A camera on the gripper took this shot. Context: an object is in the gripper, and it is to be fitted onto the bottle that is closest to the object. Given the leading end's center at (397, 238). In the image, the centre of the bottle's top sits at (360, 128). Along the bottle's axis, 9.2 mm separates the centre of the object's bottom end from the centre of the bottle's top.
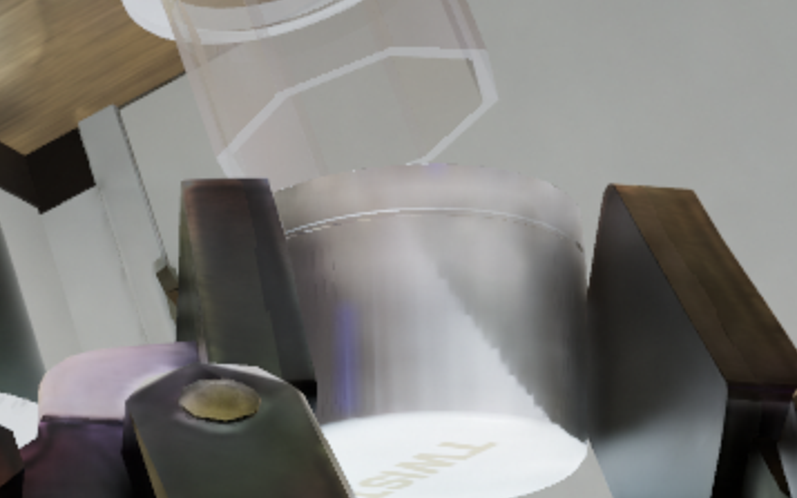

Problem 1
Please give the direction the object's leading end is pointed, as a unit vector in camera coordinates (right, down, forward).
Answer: [-0.01, -0.94, 0.33]
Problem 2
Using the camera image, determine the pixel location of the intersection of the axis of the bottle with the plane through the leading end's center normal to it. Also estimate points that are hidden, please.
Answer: (394, 217)
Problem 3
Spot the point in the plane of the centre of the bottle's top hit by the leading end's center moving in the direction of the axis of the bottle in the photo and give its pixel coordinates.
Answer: (364, 150)
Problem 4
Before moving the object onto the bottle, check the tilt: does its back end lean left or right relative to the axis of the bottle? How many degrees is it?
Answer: Left, 15.3°
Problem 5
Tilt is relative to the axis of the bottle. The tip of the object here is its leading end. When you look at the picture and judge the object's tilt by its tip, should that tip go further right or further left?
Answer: The tip should go further left.
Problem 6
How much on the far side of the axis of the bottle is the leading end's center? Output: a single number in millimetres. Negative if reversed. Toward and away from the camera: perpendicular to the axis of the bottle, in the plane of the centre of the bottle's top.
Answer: 4.8
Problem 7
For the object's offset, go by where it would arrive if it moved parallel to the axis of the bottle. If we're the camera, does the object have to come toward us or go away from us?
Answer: toward us
